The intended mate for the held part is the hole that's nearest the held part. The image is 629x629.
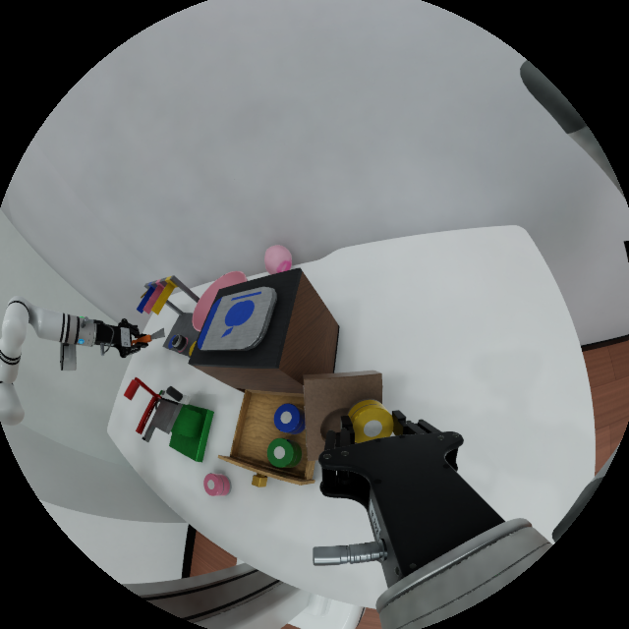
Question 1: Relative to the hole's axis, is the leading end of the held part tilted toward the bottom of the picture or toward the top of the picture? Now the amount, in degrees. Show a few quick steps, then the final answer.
Leading end at [366, 416]
20 mm back along its center line: [371, 425]
If it were straight, that would be at [373, 424]
The difference has a component of 1.1 px toward the bottom of the picture
At about 1.04 px/mm, that's 1.1 / 1.04 = 1.1 mm
Its tail end leans asin(1.1 / 20) = 3° that way, so its leading end points toward the top of the picture
So: Up, 3 degrees
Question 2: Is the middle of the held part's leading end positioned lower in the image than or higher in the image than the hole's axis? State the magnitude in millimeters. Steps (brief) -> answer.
Leading end at [366, 416], hole at [343, 429]
Gap along the axis ≈ 3.9 mm
Pushed straight in, it lands at [365, 415]
Its miss has a component of 11.7 px toward the top of the picture
Scale that way ≈ 0.95 px/mm
Offset = 11.7 / 0.95 = 12.3 mm
So: Higher, 12.3 mm
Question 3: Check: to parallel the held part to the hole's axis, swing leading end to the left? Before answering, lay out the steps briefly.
Leading end at [366, 416]
20 mm back along its center line: [371, 425]
If it were straight, that would be at [373, 424]
The difference has a component of 2.0 px to the left
At about 1.1 px/mm, that's 2.0 / 1.1 = 1.8 mm
Its tail end leans asin(1.8 / 20) = 5° that way, so its leading end points to the right
So: Yes
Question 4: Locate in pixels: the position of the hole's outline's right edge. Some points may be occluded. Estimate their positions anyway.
[365, 427]
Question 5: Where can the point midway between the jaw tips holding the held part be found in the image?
[371, 423]
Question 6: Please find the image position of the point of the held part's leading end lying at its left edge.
[346, 417]
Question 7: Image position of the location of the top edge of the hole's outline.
[343, 407]
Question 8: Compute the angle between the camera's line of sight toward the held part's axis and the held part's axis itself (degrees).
26 degrees
